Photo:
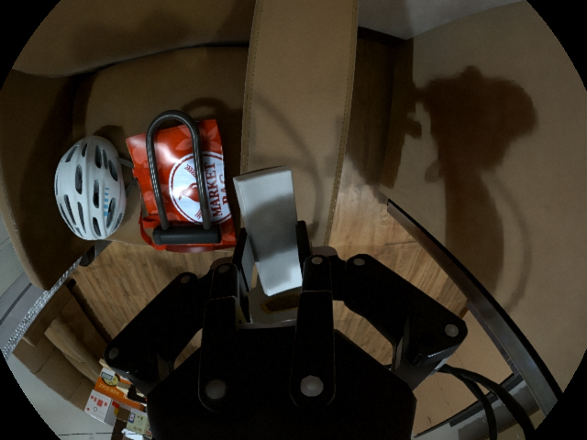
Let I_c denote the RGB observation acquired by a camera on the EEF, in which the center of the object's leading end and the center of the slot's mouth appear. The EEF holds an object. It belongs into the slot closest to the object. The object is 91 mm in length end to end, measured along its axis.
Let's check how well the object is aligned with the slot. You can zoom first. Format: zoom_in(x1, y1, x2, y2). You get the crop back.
zoom_in(190, 130, 410, 350)
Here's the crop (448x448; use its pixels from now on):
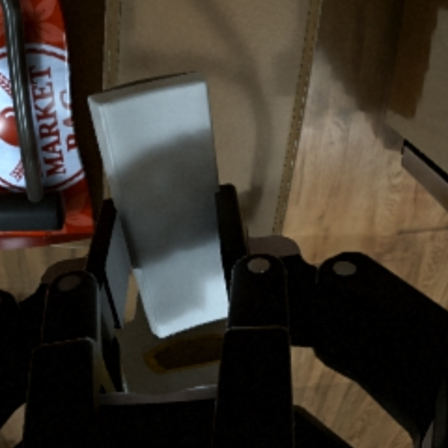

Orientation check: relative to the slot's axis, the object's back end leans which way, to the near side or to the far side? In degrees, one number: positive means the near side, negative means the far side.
6.5

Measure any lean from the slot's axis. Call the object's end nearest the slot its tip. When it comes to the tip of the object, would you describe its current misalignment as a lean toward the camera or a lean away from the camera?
Away

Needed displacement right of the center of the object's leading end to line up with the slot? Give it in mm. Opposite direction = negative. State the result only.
3

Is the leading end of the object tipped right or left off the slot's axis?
Right

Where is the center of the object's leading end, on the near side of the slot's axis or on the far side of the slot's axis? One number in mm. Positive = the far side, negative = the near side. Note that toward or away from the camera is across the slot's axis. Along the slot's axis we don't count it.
-1
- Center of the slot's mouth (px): (198, 351)
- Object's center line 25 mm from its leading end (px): (183, 273)
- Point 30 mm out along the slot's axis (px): (204, 294)
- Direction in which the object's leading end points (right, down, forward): [0.11, 0.85, 0.52]
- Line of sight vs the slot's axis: 42.8 degrees
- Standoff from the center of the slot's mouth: 17 mm
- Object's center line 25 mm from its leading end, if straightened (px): (198, 268)
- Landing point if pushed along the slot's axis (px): (190, 352)
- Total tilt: 12.8 degrees
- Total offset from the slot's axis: 3 mm
